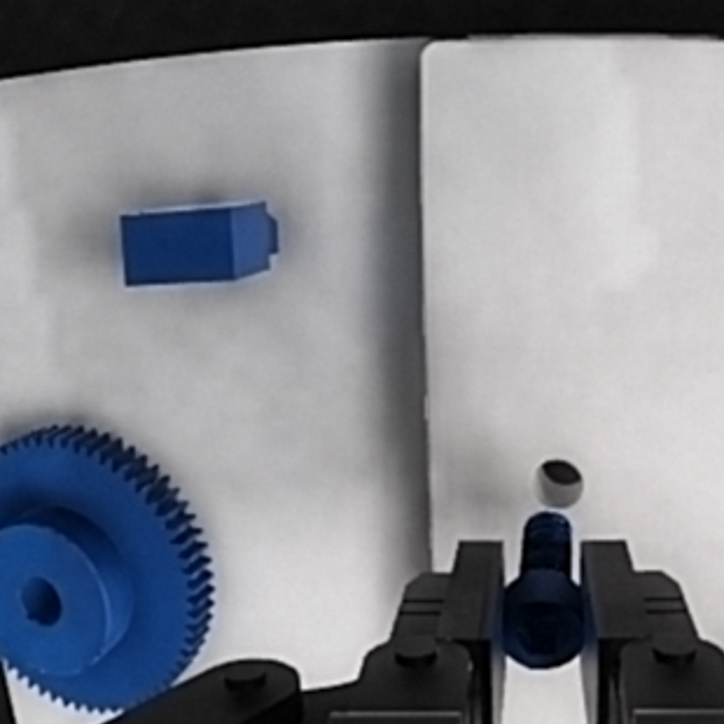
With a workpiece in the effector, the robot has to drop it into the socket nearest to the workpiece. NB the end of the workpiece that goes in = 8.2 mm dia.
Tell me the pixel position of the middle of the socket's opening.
[556, 484]

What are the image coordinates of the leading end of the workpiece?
[547, 530]

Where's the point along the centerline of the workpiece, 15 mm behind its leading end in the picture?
[544, 583]

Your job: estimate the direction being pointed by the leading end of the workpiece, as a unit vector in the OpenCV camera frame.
[0.01, -0.50, 0.86]

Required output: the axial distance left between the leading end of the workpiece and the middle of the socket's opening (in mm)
11 mm

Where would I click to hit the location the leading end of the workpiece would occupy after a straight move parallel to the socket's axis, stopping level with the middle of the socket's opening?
[555, 509]

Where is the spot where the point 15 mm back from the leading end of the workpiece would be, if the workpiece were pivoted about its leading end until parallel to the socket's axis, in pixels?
[535, 564]

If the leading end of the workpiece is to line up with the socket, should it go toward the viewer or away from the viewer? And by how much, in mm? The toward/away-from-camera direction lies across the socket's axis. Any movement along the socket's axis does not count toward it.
Toward, 4 mm

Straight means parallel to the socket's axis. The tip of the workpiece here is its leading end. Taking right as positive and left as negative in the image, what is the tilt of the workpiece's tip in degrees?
-9°

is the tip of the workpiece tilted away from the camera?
no

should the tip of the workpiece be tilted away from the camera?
yes

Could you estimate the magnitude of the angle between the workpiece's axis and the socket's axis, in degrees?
13 deg
